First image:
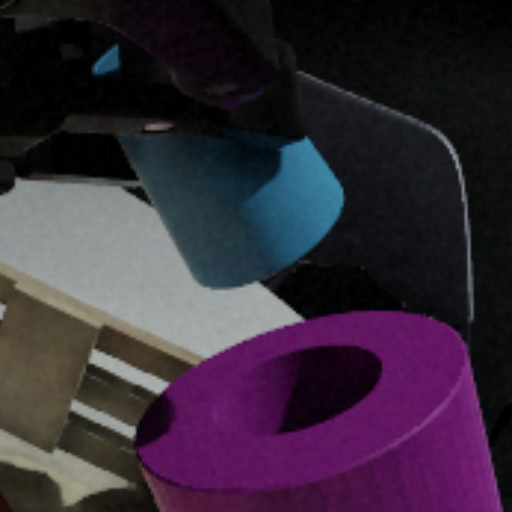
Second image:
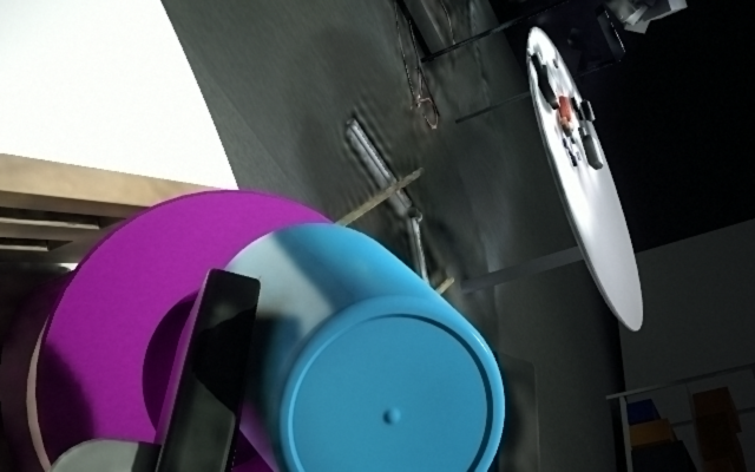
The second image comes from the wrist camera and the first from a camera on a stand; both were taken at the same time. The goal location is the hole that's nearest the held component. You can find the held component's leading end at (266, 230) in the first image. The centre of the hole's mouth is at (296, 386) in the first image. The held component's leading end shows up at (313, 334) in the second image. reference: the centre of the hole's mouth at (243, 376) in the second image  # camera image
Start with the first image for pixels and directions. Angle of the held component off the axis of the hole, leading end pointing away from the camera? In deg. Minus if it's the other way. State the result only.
12.9
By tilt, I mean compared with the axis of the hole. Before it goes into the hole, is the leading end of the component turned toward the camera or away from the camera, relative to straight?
away
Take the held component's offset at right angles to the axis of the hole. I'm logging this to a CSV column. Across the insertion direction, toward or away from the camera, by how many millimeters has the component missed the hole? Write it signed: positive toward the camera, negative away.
-4.0
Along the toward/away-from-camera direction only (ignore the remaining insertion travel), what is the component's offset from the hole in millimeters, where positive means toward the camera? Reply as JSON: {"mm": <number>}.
{"mm": -4.0}
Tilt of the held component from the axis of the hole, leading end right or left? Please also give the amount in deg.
13.6° right
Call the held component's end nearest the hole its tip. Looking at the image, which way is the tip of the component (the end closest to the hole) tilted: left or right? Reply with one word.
right
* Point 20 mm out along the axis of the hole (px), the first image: (272, 314)
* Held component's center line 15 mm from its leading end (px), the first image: (234, 180)
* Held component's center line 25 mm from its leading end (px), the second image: (343, 365)
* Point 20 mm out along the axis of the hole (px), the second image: (268, 370)
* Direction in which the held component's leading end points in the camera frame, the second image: [-0.25, -0.08, 0.96]
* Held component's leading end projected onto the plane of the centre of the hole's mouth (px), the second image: (255, 352)
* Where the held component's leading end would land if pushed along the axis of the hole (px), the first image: (311, 374)
